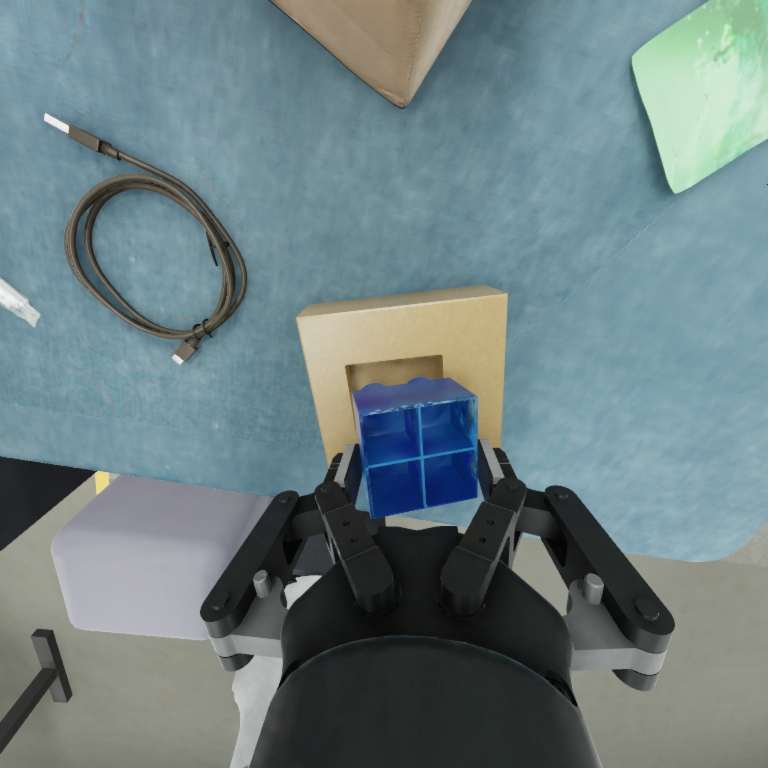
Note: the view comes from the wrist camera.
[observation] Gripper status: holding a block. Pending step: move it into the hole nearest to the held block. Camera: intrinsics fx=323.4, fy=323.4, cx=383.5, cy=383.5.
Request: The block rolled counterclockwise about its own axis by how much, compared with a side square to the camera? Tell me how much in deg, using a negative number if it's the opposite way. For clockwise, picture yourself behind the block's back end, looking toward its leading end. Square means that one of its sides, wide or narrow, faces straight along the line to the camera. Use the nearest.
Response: -24
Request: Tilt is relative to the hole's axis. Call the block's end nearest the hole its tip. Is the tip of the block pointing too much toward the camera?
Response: No
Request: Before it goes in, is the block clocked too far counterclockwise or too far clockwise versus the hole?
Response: clockwise
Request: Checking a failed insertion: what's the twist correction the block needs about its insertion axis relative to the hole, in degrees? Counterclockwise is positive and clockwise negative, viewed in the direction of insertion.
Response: 2°
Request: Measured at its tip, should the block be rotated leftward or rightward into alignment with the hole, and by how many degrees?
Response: Rightward, 10°
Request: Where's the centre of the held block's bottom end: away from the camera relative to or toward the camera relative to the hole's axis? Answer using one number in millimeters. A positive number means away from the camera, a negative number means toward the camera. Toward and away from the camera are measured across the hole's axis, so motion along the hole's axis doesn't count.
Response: 8.1
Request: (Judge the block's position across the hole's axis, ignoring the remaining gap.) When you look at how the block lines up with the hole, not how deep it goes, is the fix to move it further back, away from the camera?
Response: No
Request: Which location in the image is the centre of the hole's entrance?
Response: (397, 403)
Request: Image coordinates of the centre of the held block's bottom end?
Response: (398, 418)
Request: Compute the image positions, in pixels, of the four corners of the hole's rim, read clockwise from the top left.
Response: (344, 365), (442, 354), (445, 437), (358, 447)
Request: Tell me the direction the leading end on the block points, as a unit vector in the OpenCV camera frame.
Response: [-0.18, -0.28, 0.94]
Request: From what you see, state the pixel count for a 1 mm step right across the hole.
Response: 1.4
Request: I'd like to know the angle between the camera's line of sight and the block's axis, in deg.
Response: 26°
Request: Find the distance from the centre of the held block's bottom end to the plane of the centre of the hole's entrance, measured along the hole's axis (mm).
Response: 6.7 mm
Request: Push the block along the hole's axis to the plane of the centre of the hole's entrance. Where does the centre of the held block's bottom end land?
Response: (397, 413)
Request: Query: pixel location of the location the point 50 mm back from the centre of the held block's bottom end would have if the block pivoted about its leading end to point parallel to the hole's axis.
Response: (404, 461)
